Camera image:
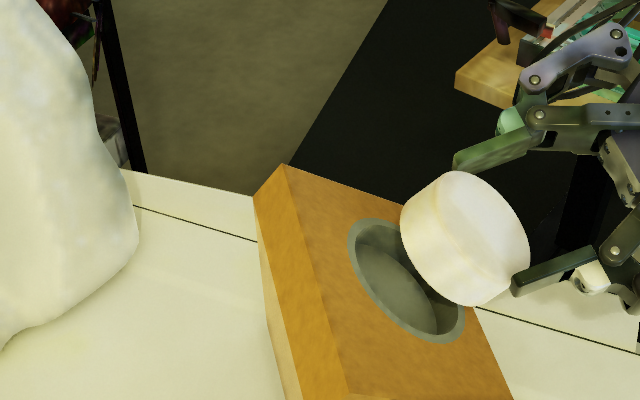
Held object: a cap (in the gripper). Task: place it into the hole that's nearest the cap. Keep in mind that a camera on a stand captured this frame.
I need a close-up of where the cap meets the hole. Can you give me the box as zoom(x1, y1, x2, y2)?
zoom(260, 100, 500, 340)
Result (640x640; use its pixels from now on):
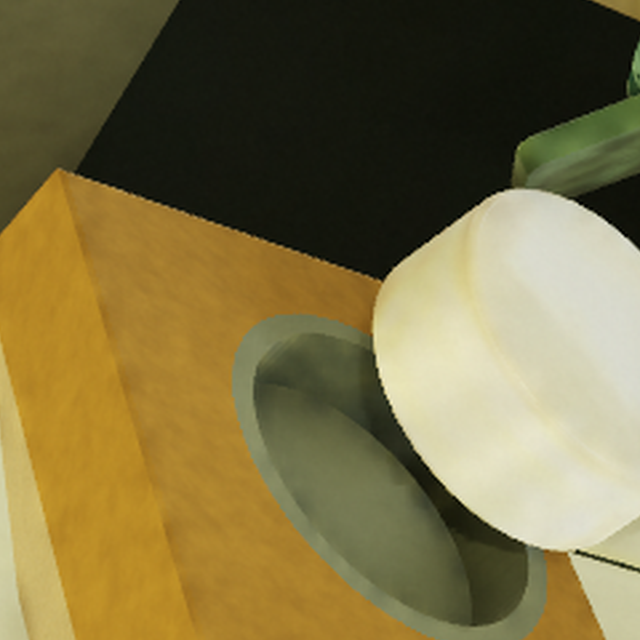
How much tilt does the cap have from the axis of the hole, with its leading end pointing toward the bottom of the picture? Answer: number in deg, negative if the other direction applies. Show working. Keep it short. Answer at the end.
Leading end at [498, 401]
20 mm back along its center line: [575, 346]
If it were straight, that would be at [573, 334]
The difference has a component of 10.3 px toward the bottom of the picture
At about 5.71 px/mm, that's 10.3 / 5.71 = 1.8 mm
Its tail end leans asin(1.8 / 20) = 5° that way, so its leading end points toward the top of the picture
So: -5
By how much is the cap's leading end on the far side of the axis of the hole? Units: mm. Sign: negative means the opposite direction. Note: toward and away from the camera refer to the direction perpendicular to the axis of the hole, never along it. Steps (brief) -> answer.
Leading end at [498, 401], hole at [394, 473]
Gap along the axis ≈ 19.9 mm
Pushed straight in, it lands at [427, 464]
Its miss has a component of 30.6 px to the far side
Scale that way ≈ 2.65 px/mm
Offset = 30.6 / 2.65 = 11.5 mm
So: 11.5
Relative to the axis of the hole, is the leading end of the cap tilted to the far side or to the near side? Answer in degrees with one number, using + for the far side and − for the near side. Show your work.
Leading end at [498, 401]
20 mm back along its center line: [575, 346]
If it were straight, that would be at [573, 334]
The difference has a component of 6.1 px to the near side
At about 2.29 px/mm, that's 6.1 / 2.29 = 2.7 mm
Its tail end leans asin(2.7 / 20) = 8° that way, so its leading end points to the far side
So: 8
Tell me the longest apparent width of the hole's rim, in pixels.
360 px
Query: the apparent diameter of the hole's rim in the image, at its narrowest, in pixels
178 px
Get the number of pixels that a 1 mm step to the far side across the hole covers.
2.7
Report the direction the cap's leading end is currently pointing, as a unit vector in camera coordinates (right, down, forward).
[-0.58, 0.52, 0.63]
